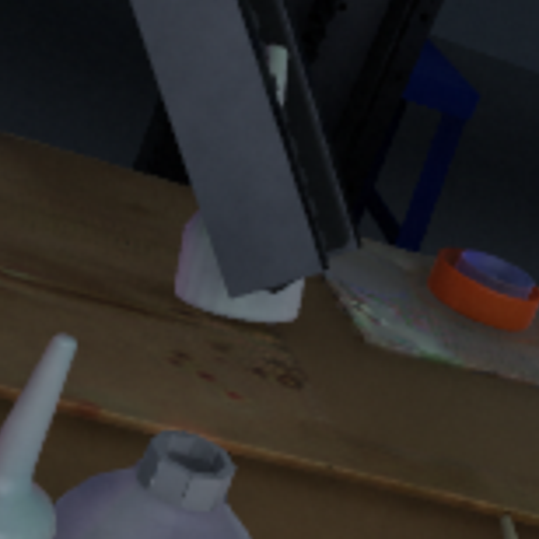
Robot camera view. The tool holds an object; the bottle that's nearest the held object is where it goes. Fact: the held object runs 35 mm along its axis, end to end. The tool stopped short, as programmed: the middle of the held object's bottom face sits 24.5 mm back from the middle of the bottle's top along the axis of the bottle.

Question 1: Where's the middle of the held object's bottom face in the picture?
(236, 307)
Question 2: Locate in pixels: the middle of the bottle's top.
(193, 454)
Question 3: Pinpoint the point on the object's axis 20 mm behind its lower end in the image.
(260, 161)
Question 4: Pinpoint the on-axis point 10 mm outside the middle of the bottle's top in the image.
(218, 394)
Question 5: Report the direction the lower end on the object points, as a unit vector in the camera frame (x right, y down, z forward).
[-0.18, 0.92, 0.36]
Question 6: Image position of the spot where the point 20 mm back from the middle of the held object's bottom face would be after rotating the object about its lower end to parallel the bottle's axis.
(291, 173)
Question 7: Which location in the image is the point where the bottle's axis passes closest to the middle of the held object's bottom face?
(256, 303)
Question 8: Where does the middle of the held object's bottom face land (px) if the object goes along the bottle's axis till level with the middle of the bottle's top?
(173, 460)
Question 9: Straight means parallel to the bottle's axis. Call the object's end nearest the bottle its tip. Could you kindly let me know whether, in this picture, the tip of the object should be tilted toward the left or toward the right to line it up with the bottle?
The tip should be tilted toward the left.
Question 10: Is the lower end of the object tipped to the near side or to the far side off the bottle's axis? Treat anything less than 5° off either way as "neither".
neither
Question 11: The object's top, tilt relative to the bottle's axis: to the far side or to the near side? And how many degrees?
2° to the far side
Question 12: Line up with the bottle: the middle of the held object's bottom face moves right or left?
right
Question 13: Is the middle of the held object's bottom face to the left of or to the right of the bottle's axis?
left
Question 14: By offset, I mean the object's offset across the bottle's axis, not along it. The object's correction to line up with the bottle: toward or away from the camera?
Away
